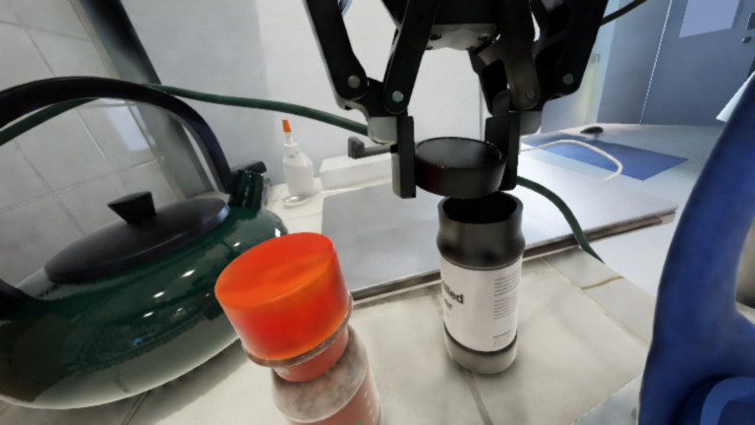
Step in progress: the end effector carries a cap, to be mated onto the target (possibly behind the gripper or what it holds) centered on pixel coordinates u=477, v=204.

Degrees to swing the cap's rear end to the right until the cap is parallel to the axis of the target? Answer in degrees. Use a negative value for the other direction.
-11
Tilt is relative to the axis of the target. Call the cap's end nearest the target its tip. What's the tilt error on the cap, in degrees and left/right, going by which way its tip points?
11° left
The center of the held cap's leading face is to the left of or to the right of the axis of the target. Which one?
left
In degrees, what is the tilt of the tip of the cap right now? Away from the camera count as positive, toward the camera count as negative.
+6°
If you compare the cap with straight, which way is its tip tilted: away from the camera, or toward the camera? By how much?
Away from the camera, 6 degrees
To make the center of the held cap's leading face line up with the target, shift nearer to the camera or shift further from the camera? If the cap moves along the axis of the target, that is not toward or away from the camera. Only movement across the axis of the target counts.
nearer
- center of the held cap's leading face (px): (453, 176)
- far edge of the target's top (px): (476, 189)
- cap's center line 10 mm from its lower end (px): (456, 157)
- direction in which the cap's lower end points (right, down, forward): [0.02, 0.83, 0.56]
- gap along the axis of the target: 13.9 mm
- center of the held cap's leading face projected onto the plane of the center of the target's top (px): (454, 200)
